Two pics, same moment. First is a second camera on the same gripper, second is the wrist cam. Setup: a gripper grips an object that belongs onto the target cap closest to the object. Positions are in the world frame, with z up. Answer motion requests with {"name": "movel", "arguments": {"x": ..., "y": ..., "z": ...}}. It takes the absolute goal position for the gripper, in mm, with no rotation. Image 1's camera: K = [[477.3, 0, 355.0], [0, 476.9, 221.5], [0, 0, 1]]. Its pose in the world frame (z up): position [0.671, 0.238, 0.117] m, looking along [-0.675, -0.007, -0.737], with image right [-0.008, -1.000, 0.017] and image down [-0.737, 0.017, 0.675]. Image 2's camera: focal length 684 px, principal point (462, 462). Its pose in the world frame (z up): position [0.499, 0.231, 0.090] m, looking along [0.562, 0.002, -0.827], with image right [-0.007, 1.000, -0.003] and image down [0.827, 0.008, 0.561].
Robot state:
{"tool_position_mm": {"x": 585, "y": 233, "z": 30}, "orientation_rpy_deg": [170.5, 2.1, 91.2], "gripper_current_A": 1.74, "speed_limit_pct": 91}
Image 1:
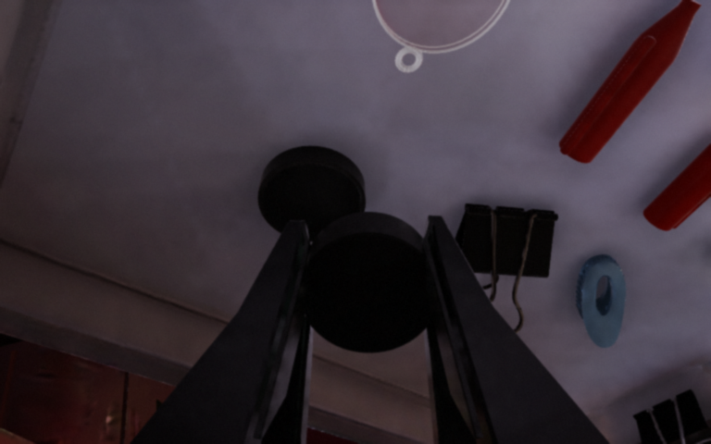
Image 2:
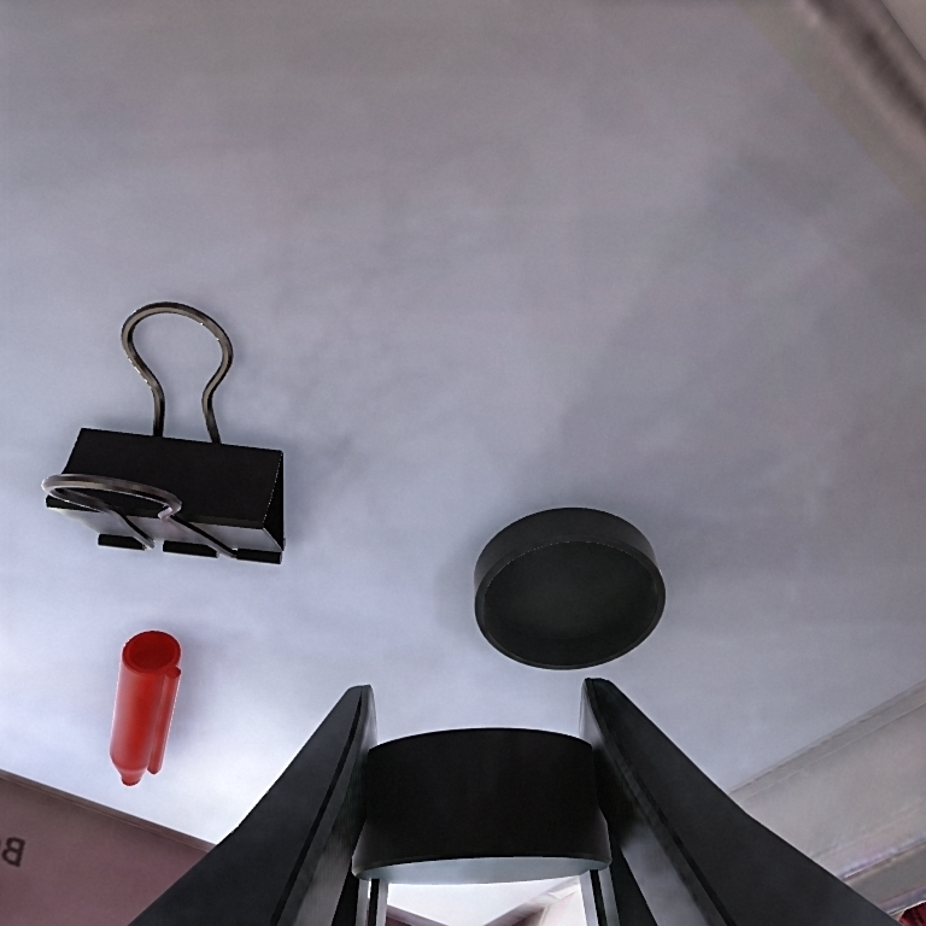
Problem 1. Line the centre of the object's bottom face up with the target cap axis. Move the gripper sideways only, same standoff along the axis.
{"name": "movel", "arguments": {"x": 584, "y": 249, "z": 30}}

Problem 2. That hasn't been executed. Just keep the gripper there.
{"name": "movel", "arguments": {"x": 585, "y": 233, "z": 30}}
